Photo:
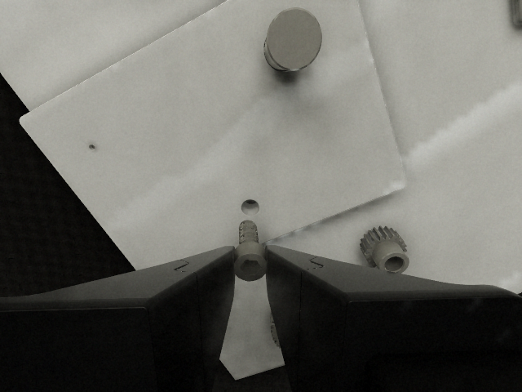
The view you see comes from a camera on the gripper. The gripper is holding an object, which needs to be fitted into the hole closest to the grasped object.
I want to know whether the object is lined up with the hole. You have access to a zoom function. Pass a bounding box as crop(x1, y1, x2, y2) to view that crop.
crop(190, 180, 290, 280)
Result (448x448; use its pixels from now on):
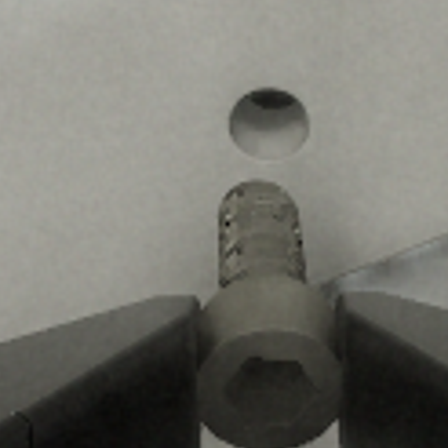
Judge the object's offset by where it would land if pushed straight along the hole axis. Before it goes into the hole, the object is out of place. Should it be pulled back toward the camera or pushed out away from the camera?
Pulled back
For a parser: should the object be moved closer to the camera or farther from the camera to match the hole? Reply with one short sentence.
It should be moved closer to the camera.
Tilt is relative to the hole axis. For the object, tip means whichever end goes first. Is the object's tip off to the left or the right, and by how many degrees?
The left, 4°
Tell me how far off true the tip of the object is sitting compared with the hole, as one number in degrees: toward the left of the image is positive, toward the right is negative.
4°
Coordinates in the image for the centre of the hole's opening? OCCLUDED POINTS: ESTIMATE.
[269, 126]
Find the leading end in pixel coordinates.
[258, 214]
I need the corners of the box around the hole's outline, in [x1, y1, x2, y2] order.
[229, 90, 308, 161]
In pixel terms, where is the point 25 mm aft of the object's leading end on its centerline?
[268, 367]
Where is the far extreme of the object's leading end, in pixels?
[255, 249]
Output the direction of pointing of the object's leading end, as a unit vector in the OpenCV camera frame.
[-0.08, -0.41, 0.91]
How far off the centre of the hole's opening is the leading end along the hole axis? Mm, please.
16.6 mm
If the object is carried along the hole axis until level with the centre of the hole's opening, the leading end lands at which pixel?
[264, 140]
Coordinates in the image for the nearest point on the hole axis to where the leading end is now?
[263, 199]
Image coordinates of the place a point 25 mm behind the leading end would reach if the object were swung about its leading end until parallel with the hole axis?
[246, 367]
